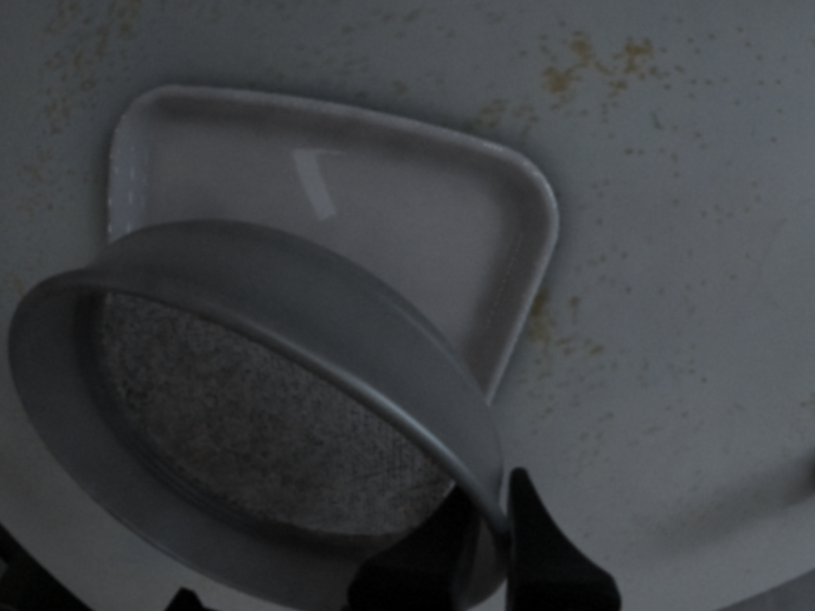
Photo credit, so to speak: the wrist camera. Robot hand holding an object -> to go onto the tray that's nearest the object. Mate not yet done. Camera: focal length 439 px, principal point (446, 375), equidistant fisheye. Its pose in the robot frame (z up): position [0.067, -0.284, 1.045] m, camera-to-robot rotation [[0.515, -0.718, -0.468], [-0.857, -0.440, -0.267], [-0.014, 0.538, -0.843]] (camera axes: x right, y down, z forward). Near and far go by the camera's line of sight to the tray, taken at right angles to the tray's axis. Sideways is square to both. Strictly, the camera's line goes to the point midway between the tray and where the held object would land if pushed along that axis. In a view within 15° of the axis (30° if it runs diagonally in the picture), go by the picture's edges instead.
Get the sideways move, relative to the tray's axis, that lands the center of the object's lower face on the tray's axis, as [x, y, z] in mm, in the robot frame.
[-1.2, 3.9, 0.0]

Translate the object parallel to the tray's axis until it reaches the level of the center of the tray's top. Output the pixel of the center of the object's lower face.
(285, 395)

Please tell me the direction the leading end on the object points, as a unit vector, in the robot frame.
[0.21, -0.02, -0.98]

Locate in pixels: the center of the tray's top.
(277, 393)

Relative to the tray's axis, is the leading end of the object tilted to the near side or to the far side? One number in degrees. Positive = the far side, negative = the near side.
-12

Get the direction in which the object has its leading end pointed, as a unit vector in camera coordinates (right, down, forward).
[0.14, -0.67, 0.73]

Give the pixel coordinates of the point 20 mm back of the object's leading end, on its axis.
(250, 465)

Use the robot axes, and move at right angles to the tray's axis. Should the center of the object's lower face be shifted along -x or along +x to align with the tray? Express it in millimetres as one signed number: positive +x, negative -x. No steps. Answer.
-1.2

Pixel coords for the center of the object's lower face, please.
(268, 428)

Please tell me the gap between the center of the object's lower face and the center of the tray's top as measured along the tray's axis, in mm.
25.1
